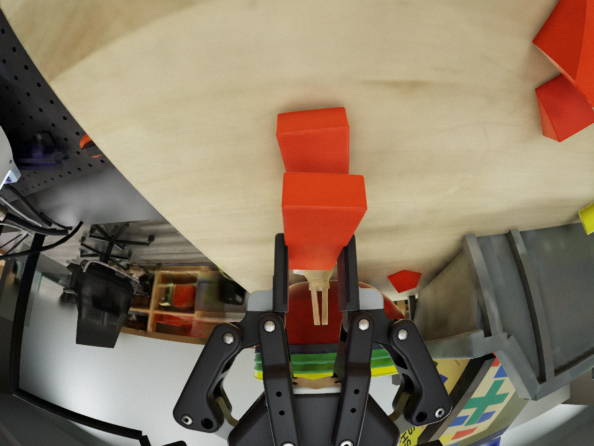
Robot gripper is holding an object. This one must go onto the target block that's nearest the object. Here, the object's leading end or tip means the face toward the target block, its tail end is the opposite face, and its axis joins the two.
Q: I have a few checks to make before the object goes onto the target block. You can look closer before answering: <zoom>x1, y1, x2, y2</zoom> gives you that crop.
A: <zoom>150, 80, 400, 330</zoom>
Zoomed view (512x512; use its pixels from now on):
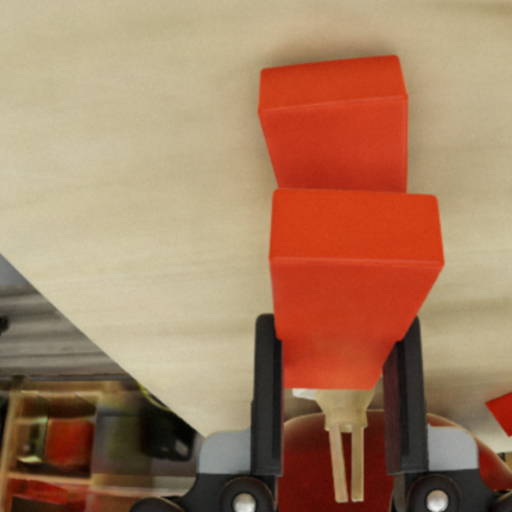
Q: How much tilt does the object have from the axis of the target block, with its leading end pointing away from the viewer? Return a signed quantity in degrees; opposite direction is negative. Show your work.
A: Leading end at (338,291)
10 mm back along its center line: (338,329)
If it were straight, that would be at (339,327)
The difference has a component of 1.6 px away from the viewer
At about 1.78 px/mm, that's 1.6 / 1.78 = 0.9 mm
Its tail end leans asin(0.9 / 10) = 5° that way, so its leading end points toward the viewer
Answer: -5
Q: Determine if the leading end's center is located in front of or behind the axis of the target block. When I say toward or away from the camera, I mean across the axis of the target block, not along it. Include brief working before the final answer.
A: Leading end at (338,291), target block at (349,235)
Gap along the axis ≈ 13.5 mm
Pushed straight on, it lands at (335,245)
Its miss has a component of 9.0 px away from the viewer
Scale that way ≈ 2.21 px/mm
Offset = 9.0 / 2.21 = 4.1 mm
Answer: Behind
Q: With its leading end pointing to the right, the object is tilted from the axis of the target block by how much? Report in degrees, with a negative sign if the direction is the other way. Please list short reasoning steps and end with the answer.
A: Leading end at (338,291)
10 mm back along its center line: (338,329)
If it were straight, that would be at (339,327)
The difference has a component of 1.8 px to the left
At about 4.18 px/mm, that's 1.8 / 4.18 = 0.4 mm
Its tail end leans asin(0.4 / 10) = 2° that way, so its leading end points to the right
Answer: 2
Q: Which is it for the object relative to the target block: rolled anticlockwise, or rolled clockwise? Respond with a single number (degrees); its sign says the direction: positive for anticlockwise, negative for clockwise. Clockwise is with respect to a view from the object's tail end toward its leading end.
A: -9
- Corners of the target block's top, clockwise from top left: (253,110), (411,95), (403,310), (312,317)
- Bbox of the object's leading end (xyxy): [272, 185, 438, 347]
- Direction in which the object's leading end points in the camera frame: [0.02, -0.92, 0.40]
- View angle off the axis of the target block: 55°
